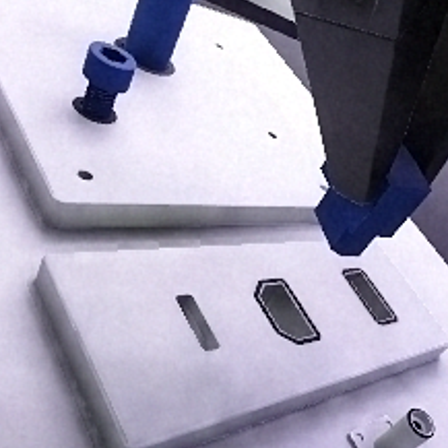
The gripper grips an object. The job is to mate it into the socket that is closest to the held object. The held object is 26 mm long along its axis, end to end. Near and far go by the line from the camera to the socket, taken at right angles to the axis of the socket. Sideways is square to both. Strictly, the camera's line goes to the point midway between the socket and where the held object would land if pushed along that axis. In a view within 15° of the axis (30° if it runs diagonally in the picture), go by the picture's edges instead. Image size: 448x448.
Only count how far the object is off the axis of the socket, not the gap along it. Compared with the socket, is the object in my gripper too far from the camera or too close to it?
It's too far from the camera.

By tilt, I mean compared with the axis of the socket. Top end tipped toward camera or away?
toward

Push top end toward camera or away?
away

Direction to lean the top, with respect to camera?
Away from the camera.
